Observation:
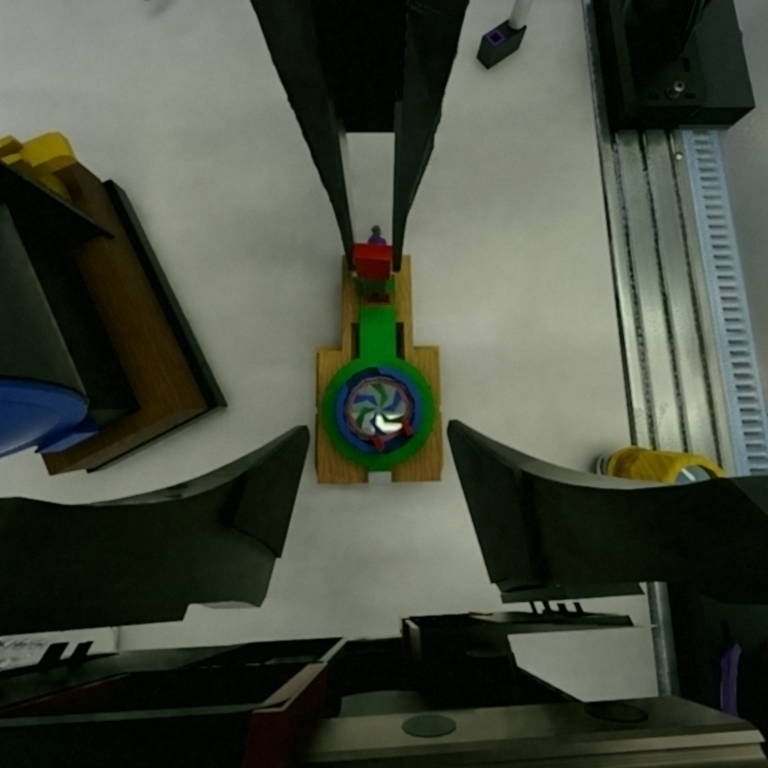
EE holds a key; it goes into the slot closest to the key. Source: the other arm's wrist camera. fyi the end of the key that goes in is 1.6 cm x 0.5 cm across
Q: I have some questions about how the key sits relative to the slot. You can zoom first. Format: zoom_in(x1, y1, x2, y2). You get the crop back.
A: zoom_in(350, 230, 450, 330)
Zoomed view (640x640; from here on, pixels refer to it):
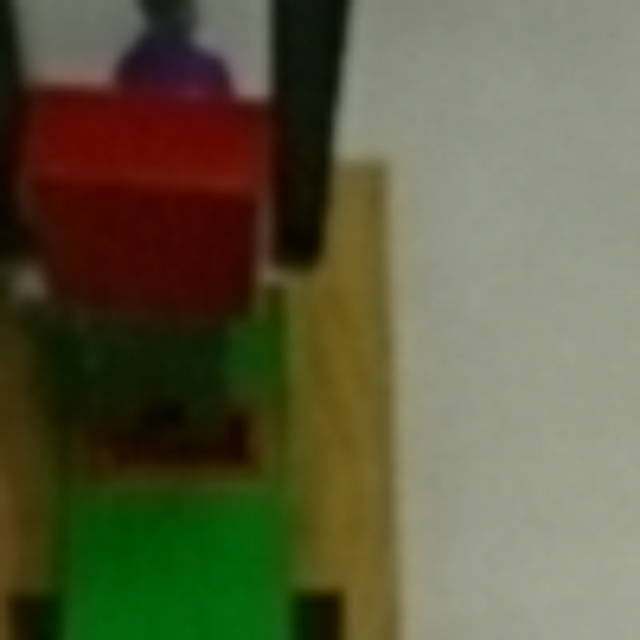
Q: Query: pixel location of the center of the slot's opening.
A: [173, 439]
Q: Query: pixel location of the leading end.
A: [166, 431]
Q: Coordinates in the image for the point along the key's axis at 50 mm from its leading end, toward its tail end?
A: [146, 149]
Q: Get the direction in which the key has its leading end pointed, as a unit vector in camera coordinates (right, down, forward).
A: [0.00, 0.15, 0.99]
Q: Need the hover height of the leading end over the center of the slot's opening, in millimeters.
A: 2.2 mm
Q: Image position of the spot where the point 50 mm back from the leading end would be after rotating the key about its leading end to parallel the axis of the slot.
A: [157, 171]
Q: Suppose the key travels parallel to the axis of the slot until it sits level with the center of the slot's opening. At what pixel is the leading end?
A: [166, 439]
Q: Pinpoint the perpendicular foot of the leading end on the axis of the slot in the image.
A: [173, 431]
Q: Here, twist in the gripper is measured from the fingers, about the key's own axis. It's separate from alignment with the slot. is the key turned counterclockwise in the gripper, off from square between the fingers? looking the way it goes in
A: no
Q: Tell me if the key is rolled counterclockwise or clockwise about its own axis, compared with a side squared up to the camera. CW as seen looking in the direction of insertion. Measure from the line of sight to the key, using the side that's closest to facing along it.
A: Clockwise
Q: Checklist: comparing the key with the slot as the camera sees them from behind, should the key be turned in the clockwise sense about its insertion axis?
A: No
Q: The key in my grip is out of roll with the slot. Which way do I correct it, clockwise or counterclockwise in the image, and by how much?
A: Counterclockwise, by 5.9°.
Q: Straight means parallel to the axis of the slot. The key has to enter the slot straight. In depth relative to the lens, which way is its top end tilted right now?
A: Away from the lens
